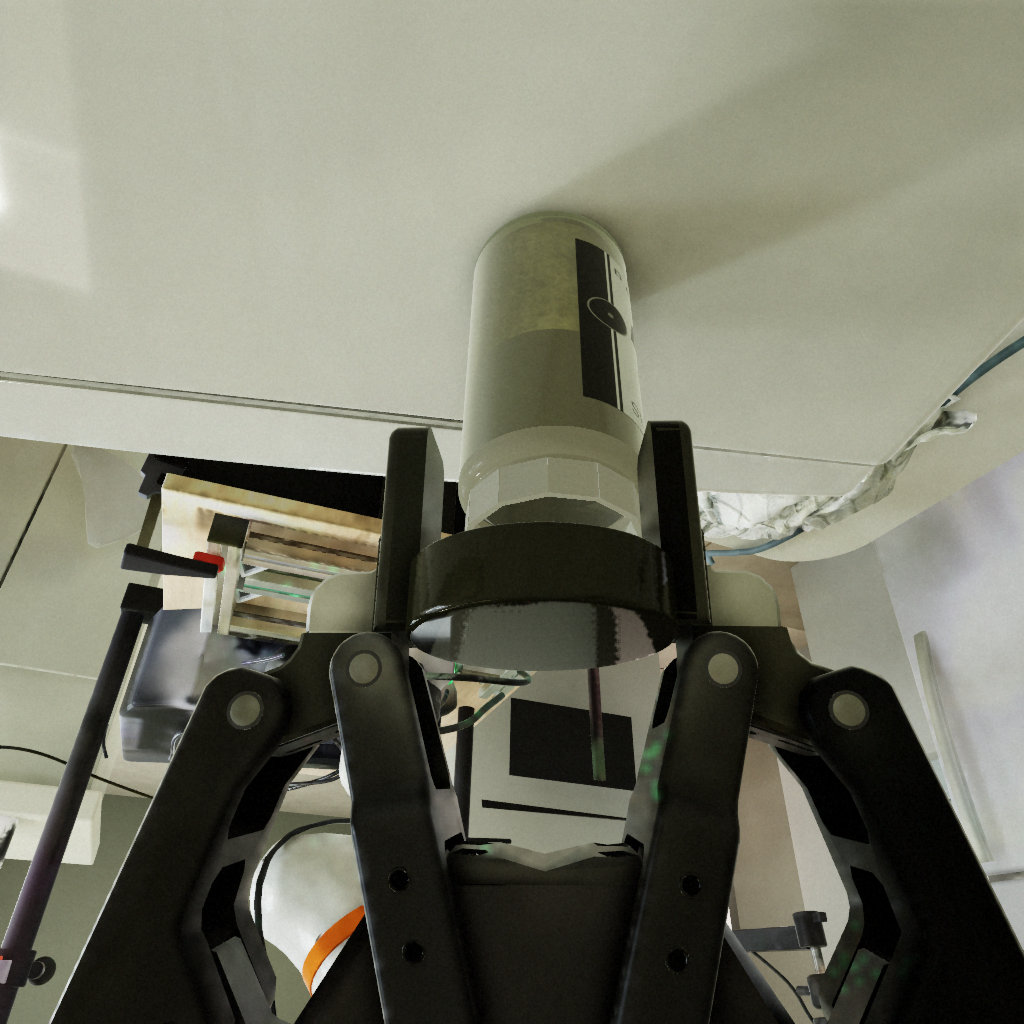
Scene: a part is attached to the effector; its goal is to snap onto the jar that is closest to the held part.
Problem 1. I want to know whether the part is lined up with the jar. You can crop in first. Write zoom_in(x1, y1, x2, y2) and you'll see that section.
zoom_in(250, 210, 720, 680)
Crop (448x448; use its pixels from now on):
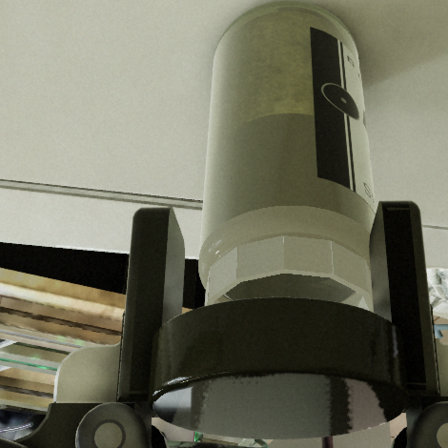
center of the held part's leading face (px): [276, 347]
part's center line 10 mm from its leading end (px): [277, 401]

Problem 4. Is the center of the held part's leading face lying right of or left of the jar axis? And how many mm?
2.7 mm left

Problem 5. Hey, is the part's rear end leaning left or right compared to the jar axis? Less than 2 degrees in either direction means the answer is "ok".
ok
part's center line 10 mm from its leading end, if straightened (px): [277, 398]

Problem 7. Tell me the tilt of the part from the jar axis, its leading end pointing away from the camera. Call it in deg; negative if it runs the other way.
-9

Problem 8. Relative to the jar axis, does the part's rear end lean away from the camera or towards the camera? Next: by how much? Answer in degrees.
9 degrees away

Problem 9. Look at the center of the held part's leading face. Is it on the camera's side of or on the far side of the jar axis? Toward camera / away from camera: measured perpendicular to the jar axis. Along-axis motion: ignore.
camera's side

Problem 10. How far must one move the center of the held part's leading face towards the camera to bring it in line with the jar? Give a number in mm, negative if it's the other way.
-21.8
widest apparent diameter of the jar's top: 173 px
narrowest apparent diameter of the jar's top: 90 px
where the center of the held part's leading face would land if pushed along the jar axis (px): [276, 262]
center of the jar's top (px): [290, 319]
